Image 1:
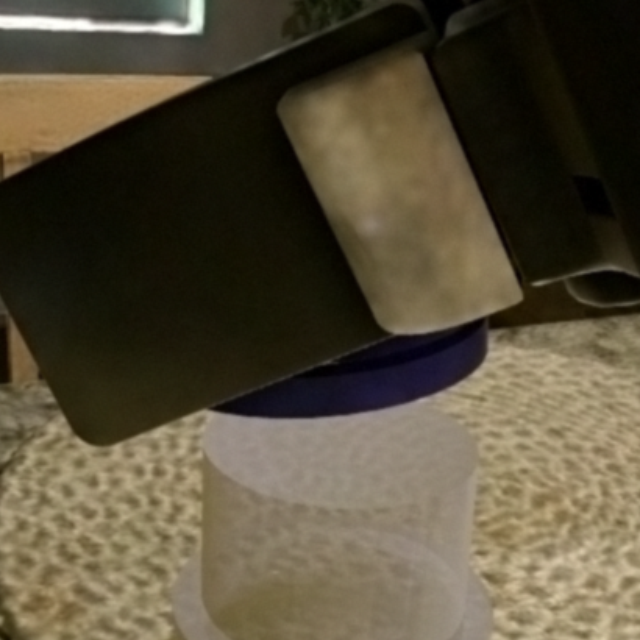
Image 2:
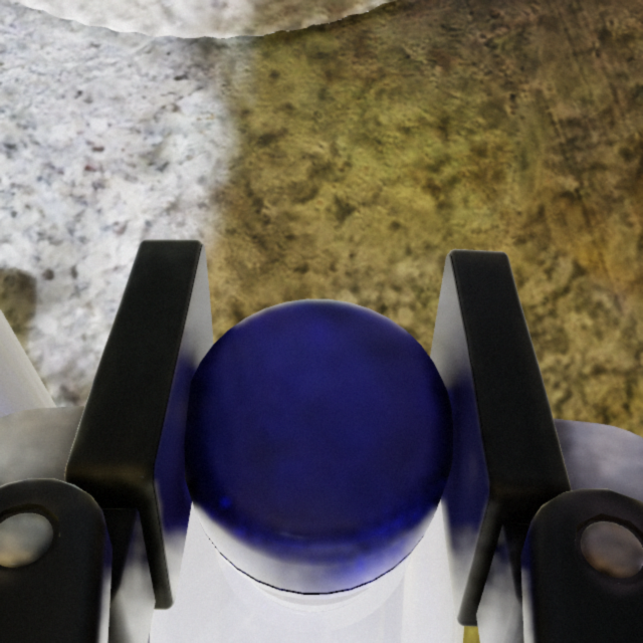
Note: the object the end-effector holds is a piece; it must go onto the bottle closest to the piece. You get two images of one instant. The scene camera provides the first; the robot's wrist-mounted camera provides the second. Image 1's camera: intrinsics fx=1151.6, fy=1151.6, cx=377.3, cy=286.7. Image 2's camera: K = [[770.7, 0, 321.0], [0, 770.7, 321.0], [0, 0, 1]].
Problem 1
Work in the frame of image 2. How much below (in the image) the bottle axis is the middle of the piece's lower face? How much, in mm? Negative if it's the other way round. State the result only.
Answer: -3
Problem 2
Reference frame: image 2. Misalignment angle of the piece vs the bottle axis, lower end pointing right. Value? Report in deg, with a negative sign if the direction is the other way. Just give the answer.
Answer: 0.1
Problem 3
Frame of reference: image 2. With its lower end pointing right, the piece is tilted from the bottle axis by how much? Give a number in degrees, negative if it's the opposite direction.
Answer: 0.1
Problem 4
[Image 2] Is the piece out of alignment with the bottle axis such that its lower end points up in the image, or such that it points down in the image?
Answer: down
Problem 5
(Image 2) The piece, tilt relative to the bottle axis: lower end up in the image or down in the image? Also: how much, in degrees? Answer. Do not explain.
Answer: down, 7.8 deg
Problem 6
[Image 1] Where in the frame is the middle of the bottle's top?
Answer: (341, 439)
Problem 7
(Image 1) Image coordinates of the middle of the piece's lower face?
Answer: (321, 352)
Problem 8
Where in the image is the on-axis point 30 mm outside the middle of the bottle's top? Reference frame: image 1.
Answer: (366, 125)
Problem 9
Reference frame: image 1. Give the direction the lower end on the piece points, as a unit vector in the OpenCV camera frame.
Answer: [0.05, 0.95, 0.29]
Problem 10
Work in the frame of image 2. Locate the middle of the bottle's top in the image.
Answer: (314, 502)
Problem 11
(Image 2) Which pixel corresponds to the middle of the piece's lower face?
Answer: (315, 472)
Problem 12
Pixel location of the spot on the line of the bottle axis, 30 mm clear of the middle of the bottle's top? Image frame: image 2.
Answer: (316, 457)
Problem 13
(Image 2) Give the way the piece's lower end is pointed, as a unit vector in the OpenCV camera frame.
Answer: [-0.01, 0.49, 0.87]
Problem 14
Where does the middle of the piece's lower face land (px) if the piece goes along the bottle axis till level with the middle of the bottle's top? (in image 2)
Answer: (315, 484)
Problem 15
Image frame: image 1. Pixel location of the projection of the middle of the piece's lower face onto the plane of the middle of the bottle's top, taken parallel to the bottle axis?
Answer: (315, 436)
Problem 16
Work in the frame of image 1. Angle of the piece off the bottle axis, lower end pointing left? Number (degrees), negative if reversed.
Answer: -7.8
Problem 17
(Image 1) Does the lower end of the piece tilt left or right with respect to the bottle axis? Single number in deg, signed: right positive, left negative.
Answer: 7.8
